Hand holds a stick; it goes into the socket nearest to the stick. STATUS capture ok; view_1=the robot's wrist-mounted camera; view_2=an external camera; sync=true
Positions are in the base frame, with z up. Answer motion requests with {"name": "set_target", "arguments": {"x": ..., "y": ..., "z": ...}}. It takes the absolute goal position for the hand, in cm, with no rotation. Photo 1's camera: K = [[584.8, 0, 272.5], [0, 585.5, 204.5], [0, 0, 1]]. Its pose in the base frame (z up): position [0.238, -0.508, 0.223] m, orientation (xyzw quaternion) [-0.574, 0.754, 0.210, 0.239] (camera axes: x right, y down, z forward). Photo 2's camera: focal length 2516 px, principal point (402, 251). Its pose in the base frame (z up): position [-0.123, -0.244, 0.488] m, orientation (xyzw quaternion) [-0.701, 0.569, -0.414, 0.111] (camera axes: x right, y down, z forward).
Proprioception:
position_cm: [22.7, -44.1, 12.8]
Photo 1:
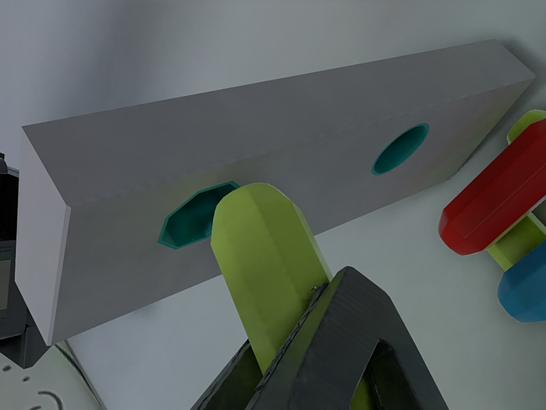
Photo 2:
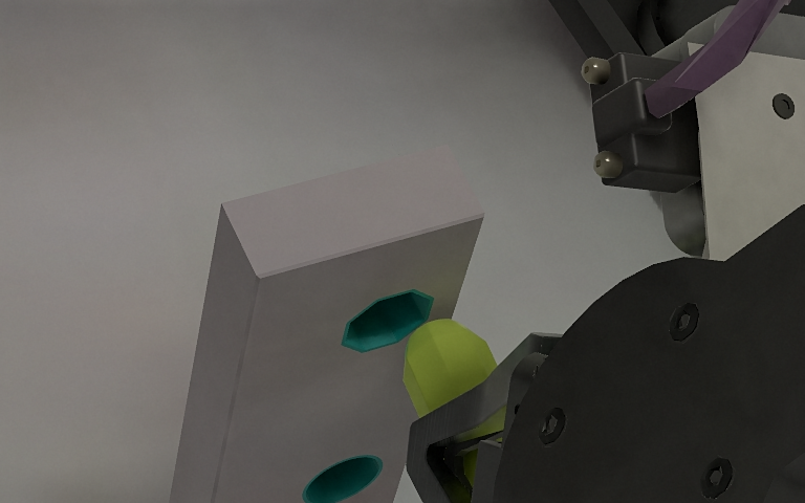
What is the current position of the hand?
[22.7, -44.1, 12.8]
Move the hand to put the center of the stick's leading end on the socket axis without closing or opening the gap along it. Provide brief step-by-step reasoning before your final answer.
Now at [22.7, -44.1, 12.8]
Move by [-0.5, 1.0, 0.1]
x: 22.7 - 0.5 = 22.2
y: -44.1 + 1.0 = -43.1
z: 12.8 + 0.1 = 12.9
Answer: {"name": "set_target", "arguments": {"x": 22.2, "y": -43.1, "z": 12.9}}
